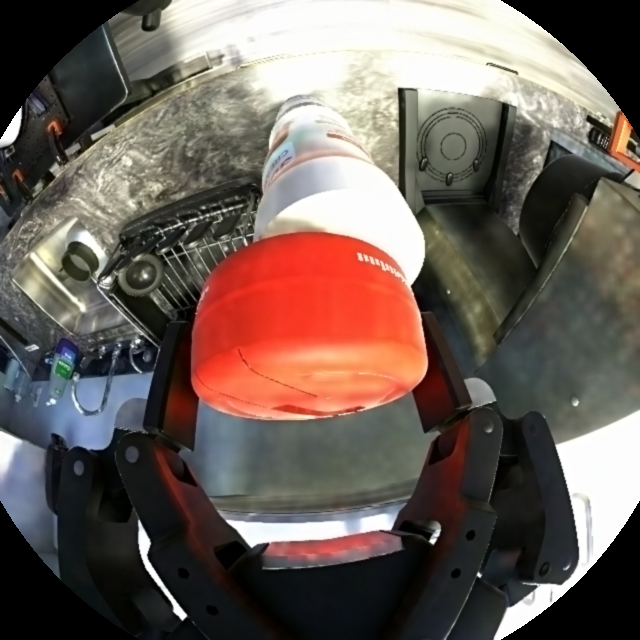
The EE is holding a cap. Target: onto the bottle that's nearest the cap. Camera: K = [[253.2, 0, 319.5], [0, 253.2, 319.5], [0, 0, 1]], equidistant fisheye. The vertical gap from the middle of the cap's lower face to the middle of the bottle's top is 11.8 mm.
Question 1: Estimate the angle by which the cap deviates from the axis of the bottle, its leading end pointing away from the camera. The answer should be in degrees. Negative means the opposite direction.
-5.0
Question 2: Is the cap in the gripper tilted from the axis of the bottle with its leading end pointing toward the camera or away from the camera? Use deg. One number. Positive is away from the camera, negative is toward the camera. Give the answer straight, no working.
-5.0
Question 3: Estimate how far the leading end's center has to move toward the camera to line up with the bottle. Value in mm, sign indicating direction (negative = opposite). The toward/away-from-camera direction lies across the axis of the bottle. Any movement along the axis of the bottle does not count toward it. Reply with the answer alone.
5.5
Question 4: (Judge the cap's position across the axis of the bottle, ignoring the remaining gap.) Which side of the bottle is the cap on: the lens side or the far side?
the far side
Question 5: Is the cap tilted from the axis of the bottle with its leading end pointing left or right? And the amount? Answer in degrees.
0.8° right
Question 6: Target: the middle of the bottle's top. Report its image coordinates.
[339, 273]
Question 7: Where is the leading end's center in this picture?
[304, 313]
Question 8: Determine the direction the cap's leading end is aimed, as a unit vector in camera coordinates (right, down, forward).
[-0.10, -0.86, 0.50]
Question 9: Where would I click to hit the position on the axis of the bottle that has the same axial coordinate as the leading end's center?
[345, 297]
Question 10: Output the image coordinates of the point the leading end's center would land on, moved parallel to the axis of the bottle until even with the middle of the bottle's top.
[302, 289]
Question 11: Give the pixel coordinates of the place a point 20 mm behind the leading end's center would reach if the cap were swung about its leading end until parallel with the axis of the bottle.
[308, 364]
